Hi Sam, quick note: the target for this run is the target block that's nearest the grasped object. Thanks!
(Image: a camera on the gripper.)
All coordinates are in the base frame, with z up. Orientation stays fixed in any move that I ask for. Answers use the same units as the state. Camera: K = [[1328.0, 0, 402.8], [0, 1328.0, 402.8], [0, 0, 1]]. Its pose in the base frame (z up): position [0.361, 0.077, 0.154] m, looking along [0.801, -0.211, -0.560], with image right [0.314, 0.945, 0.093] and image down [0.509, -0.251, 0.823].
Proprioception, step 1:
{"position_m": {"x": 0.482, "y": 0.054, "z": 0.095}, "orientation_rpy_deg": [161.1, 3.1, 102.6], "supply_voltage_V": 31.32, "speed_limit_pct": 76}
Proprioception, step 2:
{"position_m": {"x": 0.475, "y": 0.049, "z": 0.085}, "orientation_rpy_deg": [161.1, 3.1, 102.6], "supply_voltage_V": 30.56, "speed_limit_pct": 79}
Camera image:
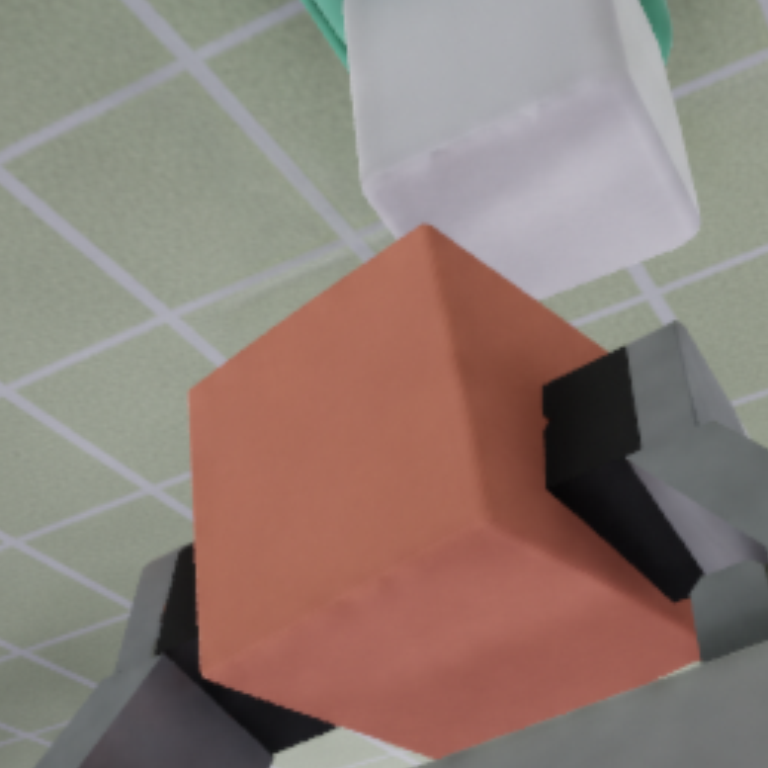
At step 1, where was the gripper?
{"x": 0.482, "y": 0.054, "z": 0.095}

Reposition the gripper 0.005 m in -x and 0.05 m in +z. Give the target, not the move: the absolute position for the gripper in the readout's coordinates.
{"x": 0.470, "y": 0.049, "z": 0.135}

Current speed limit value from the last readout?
79%
